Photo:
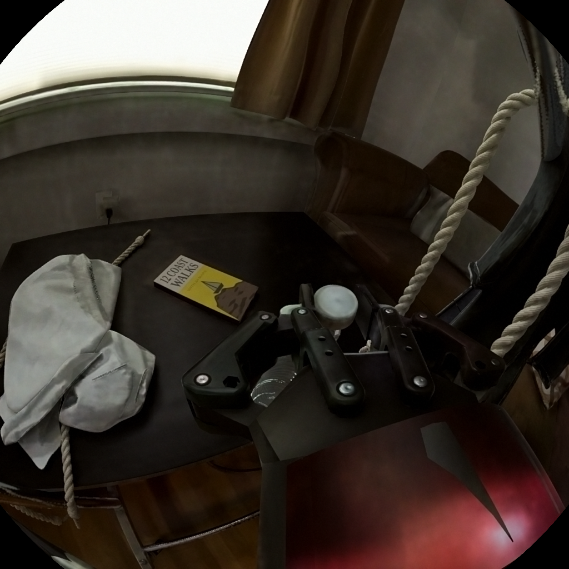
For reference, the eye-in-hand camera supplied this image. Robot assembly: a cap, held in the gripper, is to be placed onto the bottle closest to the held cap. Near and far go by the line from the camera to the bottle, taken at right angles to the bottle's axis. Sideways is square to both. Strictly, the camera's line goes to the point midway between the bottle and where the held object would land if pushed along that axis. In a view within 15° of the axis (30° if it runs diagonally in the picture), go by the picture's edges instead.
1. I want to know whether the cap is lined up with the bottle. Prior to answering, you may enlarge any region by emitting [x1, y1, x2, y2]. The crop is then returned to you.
[280, 270, 380, 370]
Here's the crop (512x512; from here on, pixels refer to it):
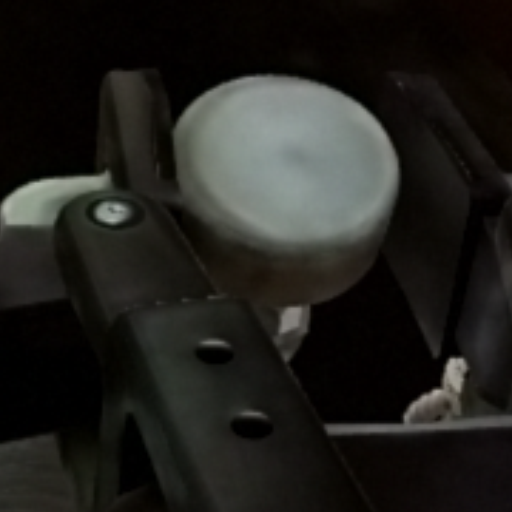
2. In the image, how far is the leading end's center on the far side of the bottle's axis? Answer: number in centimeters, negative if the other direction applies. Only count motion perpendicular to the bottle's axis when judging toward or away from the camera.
-0.5
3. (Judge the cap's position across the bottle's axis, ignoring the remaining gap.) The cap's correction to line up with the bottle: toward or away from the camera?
Away
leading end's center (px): (272, 214)
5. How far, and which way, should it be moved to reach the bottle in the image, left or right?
1 mm right
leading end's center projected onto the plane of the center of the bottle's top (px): (219, 301)
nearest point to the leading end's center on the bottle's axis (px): (291, 195)
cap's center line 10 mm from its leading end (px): (283, 165)
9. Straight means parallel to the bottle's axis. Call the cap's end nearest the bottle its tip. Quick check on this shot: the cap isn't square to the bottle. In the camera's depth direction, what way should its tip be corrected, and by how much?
Toward the camera, 12.4°
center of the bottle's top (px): (238, 282)
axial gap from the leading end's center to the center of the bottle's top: 1.9 cm
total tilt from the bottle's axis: 16.5°
